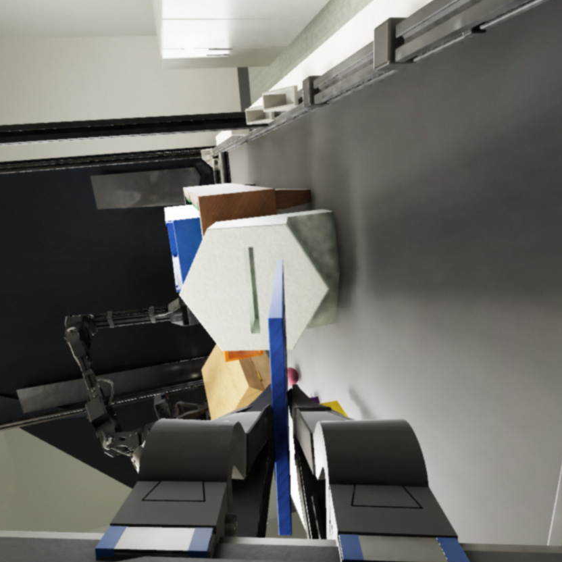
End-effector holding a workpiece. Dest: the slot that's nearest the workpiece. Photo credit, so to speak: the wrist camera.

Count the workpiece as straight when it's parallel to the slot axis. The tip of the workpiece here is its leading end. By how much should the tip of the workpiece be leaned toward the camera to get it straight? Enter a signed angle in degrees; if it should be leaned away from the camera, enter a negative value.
9°
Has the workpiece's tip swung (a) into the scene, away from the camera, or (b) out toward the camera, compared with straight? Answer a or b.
a
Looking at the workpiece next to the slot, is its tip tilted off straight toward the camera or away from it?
Its tip is tilted off away from the camera.
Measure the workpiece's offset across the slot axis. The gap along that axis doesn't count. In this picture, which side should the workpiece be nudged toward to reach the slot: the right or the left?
It should be nudged toward the left.
